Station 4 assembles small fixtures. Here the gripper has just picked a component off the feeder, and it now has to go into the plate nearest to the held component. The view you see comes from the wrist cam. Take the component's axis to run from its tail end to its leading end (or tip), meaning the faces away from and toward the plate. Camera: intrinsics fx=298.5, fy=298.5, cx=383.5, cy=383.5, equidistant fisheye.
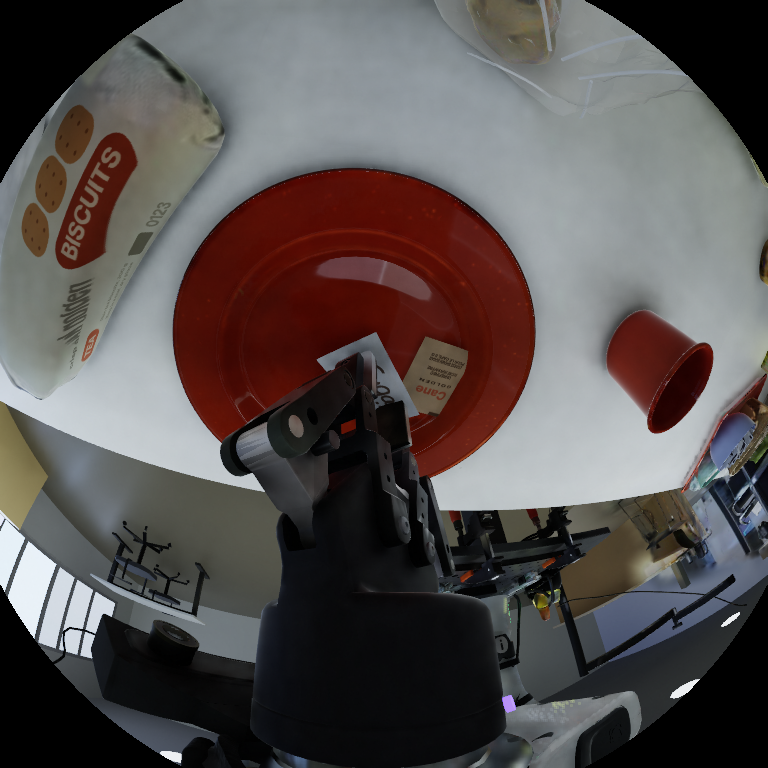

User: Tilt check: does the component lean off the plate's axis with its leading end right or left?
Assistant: Right

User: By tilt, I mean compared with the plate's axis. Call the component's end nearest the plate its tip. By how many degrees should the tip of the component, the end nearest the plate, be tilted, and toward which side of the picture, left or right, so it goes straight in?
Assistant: 13° to the left

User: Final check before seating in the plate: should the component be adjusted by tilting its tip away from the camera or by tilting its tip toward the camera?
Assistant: It should be adjusted by tilting its tip 5° away from the camera.

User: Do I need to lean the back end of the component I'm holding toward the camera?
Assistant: Yes.

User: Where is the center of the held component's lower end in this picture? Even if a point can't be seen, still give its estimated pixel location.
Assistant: (372, 384)

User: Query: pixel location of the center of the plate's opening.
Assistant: (352, 373)

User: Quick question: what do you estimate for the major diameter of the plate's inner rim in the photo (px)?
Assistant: 346 px

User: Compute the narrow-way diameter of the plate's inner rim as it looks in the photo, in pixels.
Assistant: 307 px

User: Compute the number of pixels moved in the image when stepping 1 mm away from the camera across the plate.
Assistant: 1.3

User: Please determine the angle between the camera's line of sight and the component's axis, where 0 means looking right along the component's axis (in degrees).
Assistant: 42°

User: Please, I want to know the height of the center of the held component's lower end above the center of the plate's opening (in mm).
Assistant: 13 mm

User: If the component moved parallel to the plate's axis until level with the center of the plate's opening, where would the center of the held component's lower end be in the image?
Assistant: (371, 372)
